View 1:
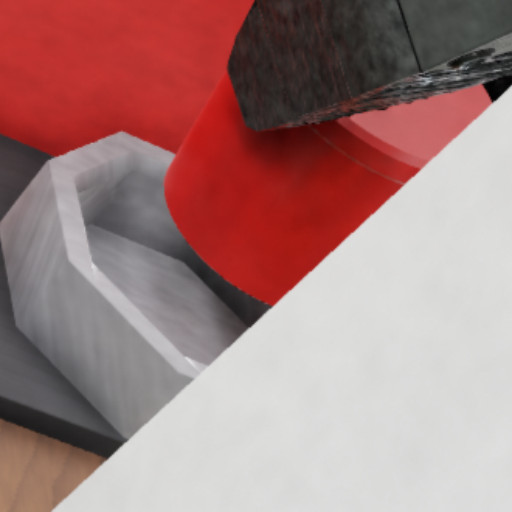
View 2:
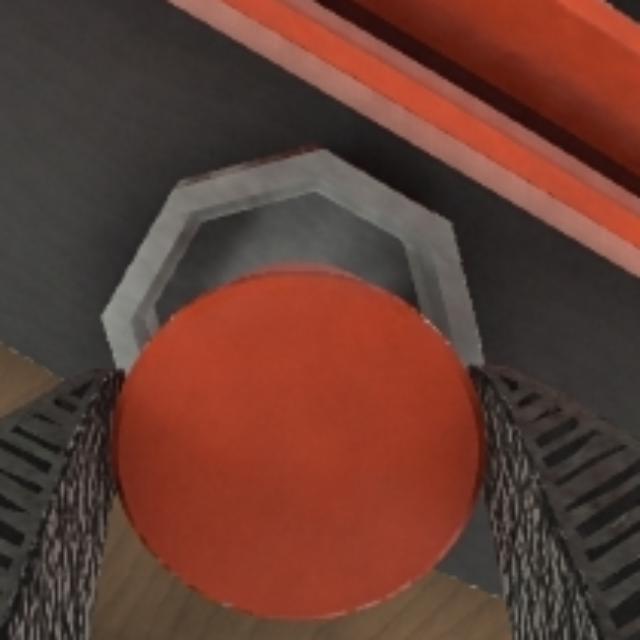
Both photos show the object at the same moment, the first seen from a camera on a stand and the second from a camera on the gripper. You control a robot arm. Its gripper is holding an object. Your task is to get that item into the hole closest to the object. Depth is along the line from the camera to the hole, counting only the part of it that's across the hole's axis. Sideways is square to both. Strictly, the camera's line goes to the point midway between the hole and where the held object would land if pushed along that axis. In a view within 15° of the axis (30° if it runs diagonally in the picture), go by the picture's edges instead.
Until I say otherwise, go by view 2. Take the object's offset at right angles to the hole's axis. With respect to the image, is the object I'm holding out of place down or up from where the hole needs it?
down
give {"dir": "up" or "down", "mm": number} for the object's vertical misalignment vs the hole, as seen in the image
{"dir": "down", "mm": 2.0}
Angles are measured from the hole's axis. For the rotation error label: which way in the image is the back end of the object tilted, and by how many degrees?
Left, 3°
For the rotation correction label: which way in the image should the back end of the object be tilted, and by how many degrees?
Right, 3°
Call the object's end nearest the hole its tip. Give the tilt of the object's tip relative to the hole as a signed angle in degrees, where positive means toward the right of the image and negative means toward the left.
+3°
